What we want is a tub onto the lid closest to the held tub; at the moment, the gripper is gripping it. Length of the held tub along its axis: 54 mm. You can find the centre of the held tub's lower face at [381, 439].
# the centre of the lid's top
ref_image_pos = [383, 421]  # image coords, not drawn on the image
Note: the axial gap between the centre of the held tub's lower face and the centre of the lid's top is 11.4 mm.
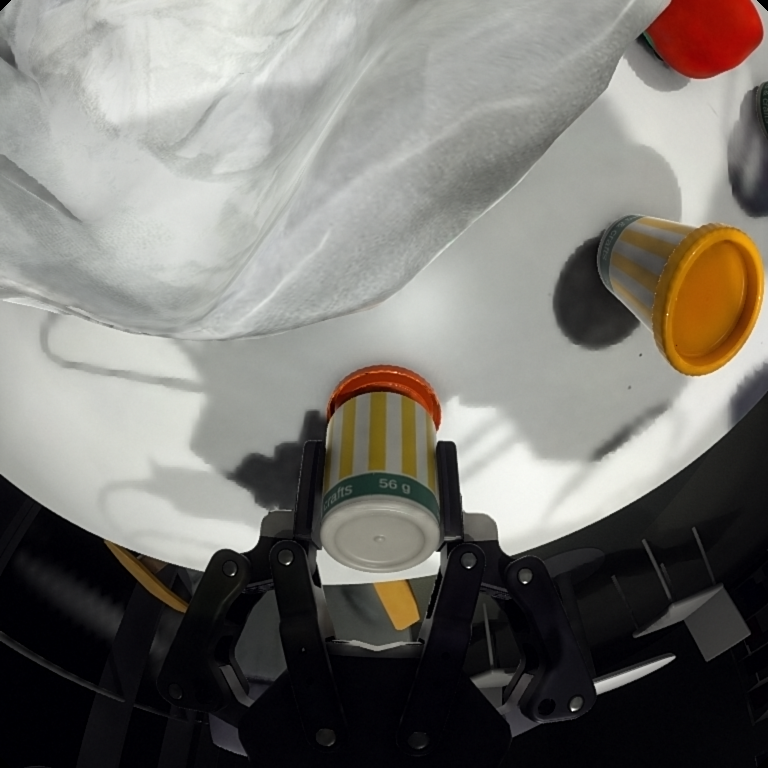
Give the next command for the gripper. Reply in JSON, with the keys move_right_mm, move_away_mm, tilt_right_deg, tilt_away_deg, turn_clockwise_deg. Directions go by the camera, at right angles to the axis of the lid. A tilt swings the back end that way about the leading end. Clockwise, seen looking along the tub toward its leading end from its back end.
{"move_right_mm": 0.8, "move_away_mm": -0.1, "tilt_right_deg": 0, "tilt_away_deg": 4, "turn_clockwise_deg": 0}
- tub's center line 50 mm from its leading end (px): [379, 533]
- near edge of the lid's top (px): [384, 381]
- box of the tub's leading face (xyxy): [326, 391, 436, 478]
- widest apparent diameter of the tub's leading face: 109 px
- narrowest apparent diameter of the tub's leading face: 87 px
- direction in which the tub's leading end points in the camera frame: [0.01, -0.48, 0.87]
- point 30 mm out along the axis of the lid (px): [382, 471]
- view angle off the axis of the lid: 39.2°
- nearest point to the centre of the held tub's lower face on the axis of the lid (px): [383, 438]
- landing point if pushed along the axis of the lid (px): [381, 422]
